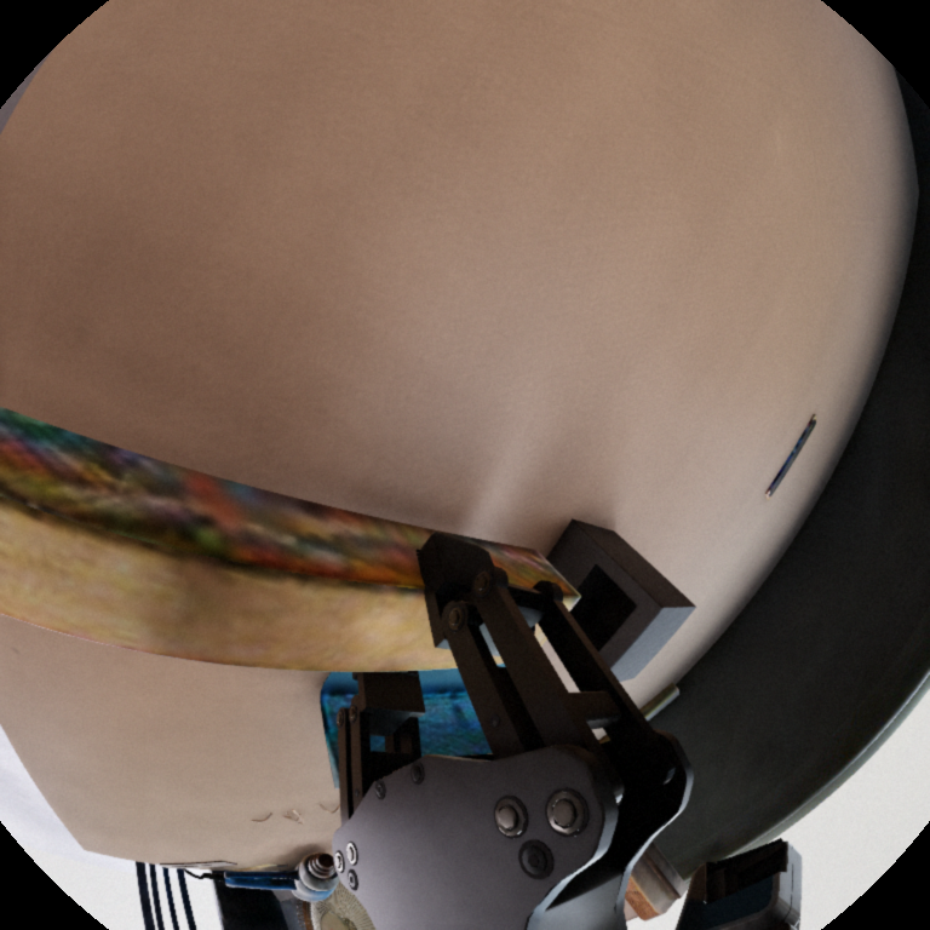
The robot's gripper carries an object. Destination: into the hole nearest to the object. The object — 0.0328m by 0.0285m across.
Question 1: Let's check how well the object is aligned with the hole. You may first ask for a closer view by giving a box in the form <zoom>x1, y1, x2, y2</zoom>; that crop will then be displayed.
<zoom>190, 360, 690, 860</zoom>
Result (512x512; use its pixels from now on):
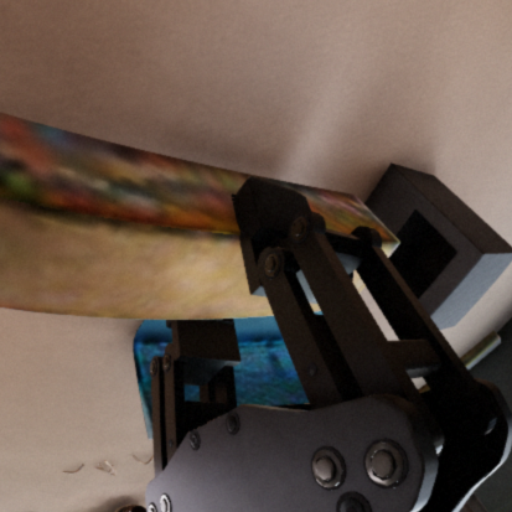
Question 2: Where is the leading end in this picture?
(351, 250)
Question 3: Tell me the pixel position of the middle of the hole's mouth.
(413, 258)
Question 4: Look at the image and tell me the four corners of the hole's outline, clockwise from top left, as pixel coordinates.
(415, 208), (457, 251), (409, 308), (374, 263)
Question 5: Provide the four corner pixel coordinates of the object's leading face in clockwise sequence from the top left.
(353, 193), (401, 242), (348, 308), (309, 256)
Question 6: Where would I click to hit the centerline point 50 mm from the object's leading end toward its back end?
(243, 245)
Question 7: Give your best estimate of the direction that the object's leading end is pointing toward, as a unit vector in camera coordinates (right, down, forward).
[0.74, 0.26, 0.62]
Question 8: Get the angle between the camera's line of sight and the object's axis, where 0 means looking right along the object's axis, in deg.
38°
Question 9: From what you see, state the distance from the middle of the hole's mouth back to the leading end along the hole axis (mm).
37.9 mm
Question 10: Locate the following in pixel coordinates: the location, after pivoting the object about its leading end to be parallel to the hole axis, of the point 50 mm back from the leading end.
(235, 240)
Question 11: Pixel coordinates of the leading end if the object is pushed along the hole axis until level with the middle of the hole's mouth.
(410, 253)
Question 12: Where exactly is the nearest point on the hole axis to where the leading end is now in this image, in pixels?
(355, 257)
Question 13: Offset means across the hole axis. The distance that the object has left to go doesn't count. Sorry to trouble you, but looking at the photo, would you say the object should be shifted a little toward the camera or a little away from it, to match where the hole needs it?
toward
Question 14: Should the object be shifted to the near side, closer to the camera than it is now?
Yes
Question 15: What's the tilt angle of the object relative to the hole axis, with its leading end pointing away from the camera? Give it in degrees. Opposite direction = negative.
5
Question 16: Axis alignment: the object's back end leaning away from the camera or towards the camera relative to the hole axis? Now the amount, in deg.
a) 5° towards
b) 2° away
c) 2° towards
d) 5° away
a
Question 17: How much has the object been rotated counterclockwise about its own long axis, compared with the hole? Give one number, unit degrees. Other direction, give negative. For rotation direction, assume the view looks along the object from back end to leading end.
1
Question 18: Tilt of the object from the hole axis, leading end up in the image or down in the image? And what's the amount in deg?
up, 1°
